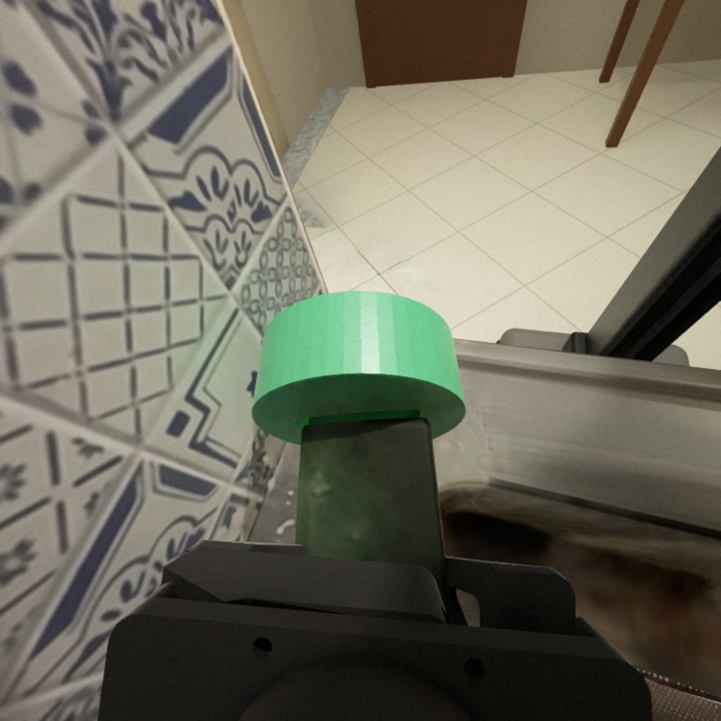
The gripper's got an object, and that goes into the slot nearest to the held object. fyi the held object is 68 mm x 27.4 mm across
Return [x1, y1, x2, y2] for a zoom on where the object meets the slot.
[200, 330, 460, 590]
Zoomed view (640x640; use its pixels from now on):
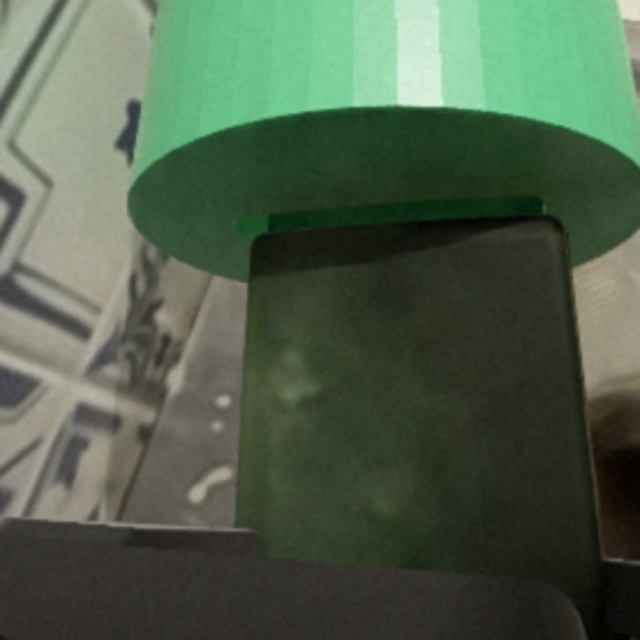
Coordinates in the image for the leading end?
[409, 232]
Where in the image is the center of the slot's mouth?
[391, 228]
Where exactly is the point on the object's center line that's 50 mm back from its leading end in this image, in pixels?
[417, 485]
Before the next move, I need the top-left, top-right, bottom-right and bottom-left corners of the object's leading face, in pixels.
[247, 226], [561, 205], [559, 238], [282, 256]
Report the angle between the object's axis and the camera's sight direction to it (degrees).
75°
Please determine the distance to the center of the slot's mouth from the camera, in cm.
20.4 cm
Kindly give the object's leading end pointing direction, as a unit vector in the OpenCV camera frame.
[-0.02, -0.90, 0.44]
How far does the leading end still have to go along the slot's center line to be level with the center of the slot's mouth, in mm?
6.4 mm
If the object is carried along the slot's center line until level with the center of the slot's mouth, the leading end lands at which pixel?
[408, 205]
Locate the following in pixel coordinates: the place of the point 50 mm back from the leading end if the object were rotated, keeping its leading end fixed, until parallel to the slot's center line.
[415, 484]
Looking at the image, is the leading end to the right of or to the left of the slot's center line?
Right
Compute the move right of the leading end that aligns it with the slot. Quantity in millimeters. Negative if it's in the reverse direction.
-4.1
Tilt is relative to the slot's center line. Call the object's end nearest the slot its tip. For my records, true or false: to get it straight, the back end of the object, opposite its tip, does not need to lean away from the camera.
True
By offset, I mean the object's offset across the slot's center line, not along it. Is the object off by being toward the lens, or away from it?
Toward the lens, 14.9 mm.
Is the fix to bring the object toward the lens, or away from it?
Away from the lens, 14.9 mm.
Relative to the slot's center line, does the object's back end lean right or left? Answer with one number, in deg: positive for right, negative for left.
0
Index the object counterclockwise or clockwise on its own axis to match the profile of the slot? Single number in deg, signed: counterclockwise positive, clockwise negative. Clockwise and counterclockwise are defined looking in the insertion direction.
+1
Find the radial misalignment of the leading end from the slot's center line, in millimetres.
15.5 mm
